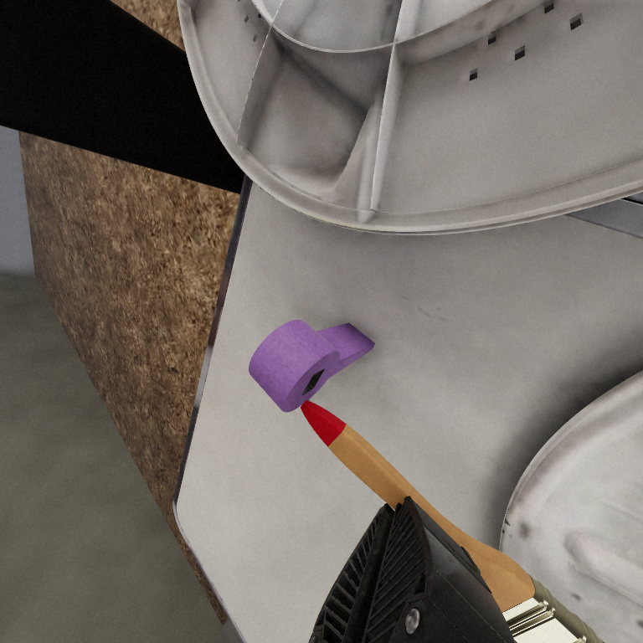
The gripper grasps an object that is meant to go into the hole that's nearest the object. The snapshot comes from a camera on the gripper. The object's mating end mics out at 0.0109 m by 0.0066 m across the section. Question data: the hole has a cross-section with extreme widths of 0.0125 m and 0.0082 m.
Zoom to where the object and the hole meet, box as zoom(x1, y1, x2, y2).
zoom(230, 350, 370, 490)
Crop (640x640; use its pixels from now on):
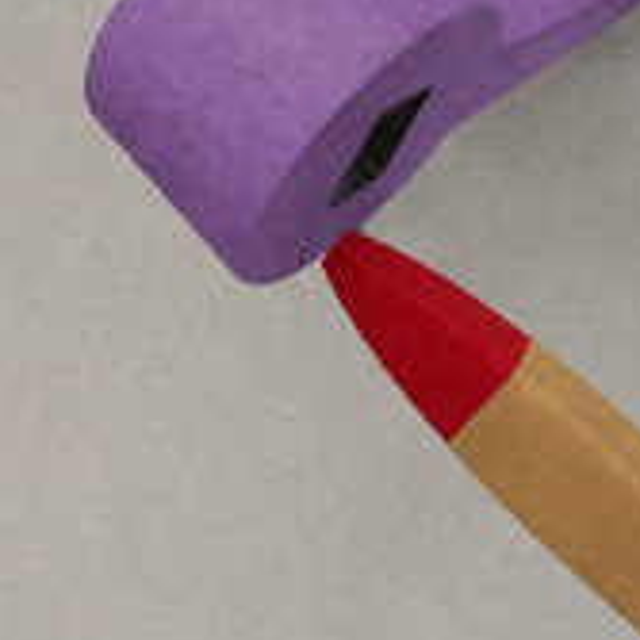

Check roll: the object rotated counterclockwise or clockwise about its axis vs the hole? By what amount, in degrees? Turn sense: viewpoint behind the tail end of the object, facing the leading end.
11° clockwise

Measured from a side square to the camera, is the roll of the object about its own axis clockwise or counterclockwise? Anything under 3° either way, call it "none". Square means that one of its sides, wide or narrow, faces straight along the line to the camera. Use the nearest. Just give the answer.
Counterclockwise

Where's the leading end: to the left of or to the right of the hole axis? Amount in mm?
9.9 mm left

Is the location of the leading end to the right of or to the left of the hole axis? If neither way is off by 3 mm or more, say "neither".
Left

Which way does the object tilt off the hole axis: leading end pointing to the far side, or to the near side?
Near side

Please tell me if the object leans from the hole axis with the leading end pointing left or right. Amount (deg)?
3° left
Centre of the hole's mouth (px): (380, 147)
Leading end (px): (334, 245)
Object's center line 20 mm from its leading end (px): (489, 391)
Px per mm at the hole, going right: 10.0
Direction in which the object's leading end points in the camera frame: [-0.75, -0.64, 0.18]
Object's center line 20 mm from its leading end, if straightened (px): (481, 401)
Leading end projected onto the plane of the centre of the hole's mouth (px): (311, 221)
